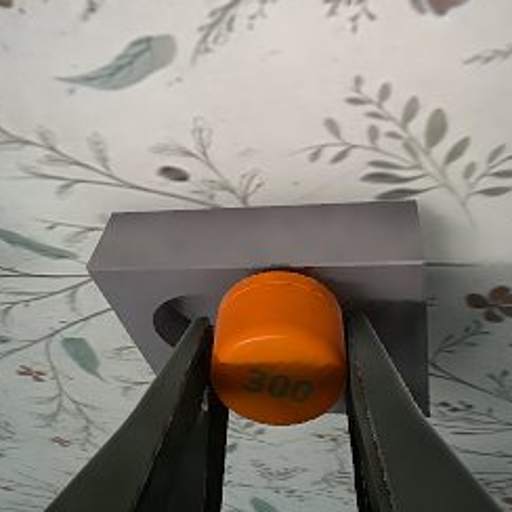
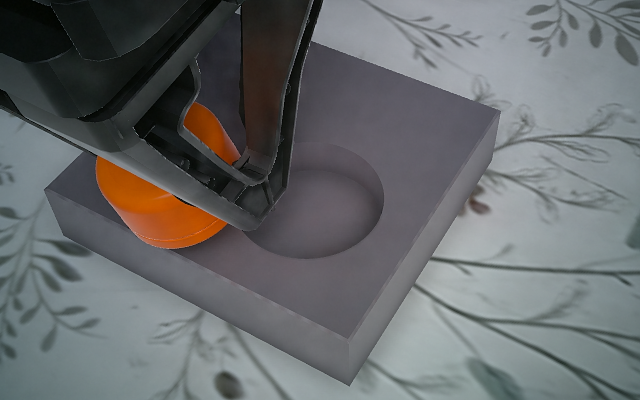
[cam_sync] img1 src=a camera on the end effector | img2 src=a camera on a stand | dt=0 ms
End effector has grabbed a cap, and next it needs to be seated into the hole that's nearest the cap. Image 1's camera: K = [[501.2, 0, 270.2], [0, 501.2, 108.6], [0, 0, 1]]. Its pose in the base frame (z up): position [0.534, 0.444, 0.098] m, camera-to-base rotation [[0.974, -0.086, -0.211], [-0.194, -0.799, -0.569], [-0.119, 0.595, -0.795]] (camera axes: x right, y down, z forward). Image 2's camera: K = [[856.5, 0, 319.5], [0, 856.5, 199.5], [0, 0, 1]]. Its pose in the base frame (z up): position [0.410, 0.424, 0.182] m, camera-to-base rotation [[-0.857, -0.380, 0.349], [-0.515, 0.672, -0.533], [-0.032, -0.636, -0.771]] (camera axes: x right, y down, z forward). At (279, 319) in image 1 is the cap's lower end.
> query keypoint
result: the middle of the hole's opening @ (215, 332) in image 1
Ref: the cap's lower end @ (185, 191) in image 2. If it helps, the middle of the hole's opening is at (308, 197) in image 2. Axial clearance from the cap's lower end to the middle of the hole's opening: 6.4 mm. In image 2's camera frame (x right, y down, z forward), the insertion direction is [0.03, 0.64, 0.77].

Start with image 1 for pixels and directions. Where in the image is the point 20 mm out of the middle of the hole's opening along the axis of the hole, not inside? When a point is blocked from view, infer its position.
(198, 407)

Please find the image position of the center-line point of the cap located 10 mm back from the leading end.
(279, 354)

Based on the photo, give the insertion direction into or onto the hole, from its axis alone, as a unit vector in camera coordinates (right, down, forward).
[0.12, -0.60, 0.79]

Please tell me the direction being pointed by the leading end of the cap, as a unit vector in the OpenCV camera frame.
[0.03, -0.39, 0.92]

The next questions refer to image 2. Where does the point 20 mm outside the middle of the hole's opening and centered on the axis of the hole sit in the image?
(304, 139)

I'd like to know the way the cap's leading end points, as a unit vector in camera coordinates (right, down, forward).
[0.25, 0.52, 0.82]

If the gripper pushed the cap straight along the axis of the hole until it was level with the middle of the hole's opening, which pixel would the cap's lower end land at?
(190, 208)

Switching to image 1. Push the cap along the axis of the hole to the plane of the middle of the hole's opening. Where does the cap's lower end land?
(282, 296)

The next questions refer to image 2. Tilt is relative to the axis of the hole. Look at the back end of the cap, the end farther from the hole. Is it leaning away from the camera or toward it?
Toward it

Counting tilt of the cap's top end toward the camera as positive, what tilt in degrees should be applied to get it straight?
-5°

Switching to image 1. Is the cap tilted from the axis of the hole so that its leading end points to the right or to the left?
Left

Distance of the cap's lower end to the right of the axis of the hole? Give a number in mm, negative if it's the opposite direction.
+16

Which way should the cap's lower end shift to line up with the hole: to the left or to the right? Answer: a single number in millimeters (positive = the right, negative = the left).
-16
